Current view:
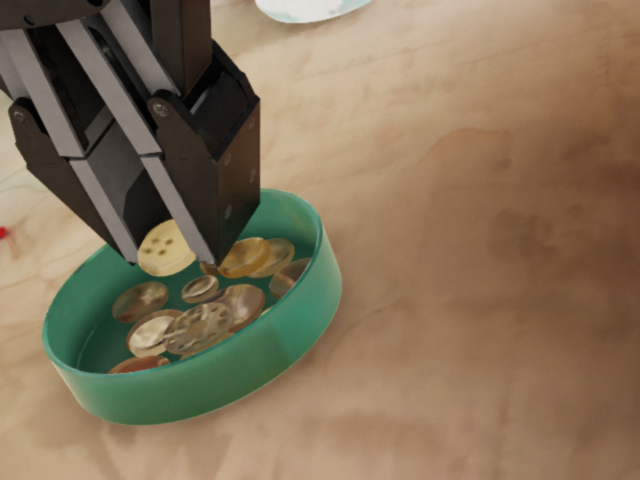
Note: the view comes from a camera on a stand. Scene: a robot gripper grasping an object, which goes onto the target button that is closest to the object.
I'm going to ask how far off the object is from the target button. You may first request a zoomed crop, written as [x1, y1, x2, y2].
[90, 150, 360, 420]
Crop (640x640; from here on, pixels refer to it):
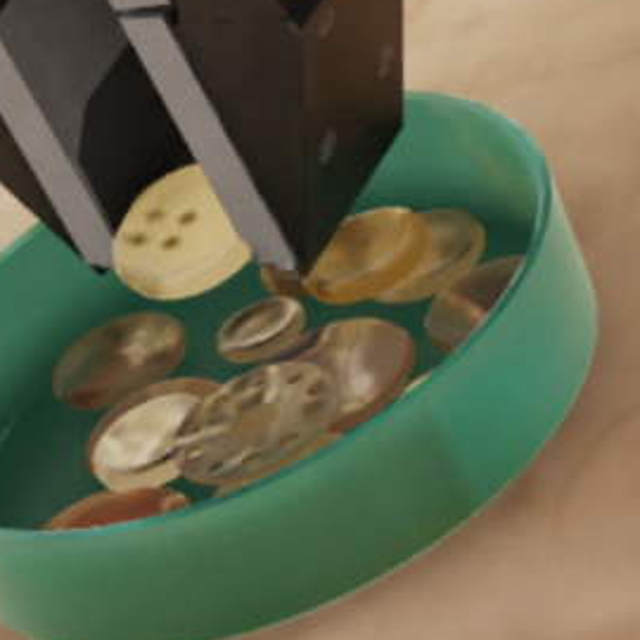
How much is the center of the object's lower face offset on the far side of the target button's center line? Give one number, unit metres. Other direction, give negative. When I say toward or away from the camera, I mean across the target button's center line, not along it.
-0.0068
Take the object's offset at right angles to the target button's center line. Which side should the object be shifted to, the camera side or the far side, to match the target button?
The far side, 6.8 mm.
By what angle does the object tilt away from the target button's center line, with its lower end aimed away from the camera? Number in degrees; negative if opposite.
9
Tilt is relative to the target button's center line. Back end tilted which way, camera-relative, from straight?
Toward the camera.
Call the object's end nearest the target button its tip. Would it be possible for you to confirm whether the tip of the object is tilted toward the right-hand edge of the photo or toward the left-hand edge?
It is tilted toward the right-hand edge.
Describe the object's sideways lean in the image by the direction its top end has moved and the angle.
Left, 8°
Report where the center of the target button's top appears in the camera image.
(322, 373)
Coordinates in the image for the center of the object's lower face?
(199, 241)
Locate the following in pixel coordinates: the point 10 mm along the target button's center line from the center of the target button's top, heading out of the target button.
(290, 308)
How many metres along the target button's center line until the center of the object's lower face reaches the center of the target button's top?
0.0270 m
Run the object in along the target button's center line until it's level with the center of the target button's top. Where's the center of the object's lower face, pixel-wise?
(289, 422)
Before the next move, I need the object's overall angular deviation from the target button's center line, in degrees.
12°
